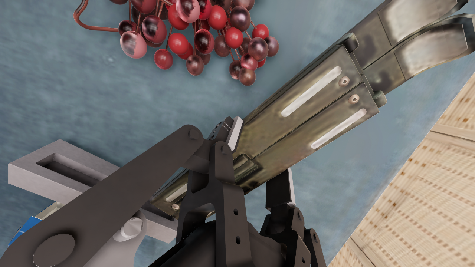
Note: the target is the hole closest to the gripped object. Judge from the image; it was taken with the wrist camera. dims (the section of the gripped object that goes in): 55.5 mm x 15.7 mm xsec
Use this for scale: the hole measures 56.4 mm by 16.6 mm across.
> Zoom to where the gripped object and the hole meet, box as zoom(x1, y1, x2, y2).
zoom(100, 7, 360, 267)
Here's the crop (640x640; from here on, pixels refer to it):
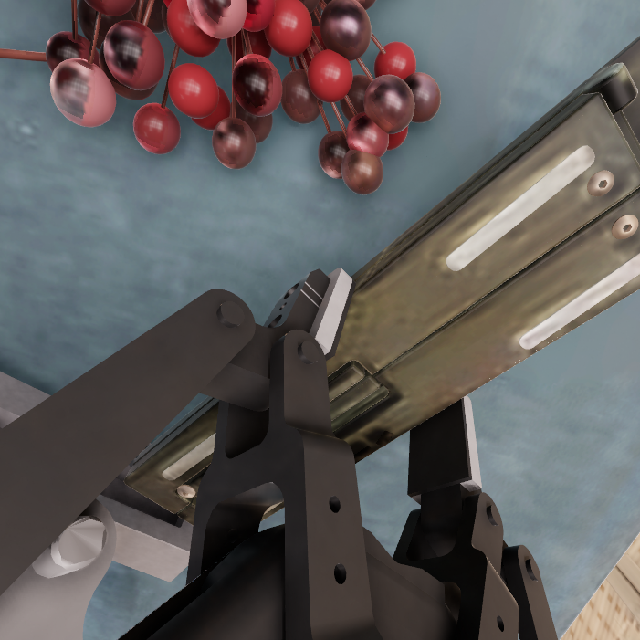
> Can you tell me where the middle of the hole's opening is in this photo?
[131, 486]
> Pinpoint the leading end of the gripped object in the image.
[182, 499]
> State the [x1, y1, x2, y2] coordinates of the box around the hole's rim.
[56, 444, 193, 528]
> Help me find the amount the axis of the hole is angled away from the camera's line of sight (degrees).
31
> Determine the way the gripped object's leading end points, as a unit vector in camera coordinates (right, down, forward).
[-0.74, 0.59, 0.33]
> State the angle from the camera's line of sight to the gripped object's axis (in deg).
38
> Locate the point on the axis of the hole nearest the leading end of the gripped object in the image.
[139, 475]
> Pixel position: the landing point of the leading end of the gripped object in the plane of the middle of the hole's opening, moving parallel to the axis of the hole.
[173, 509]
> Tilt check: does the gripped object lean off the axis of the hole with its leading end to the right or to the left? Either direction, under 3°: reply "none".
Left
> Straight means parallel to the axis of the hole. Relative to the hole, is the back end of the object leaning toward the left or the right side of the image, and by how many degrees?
Toward the right side, 9 degrees
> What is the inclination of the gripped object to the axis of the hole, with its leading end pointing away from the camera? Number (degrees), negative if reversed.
-3
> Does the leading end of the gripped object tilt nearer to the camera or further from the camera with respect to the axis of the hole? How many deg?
3° nearer
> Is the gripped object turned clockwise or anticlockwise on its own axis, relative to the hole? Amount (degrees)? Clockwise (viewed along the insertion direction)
1° clockwise
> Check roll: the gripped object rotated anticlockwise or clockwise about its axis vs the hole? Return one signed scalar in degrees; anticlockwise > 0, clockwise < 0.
-1
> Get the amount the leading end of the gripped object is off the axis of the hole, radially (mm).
22
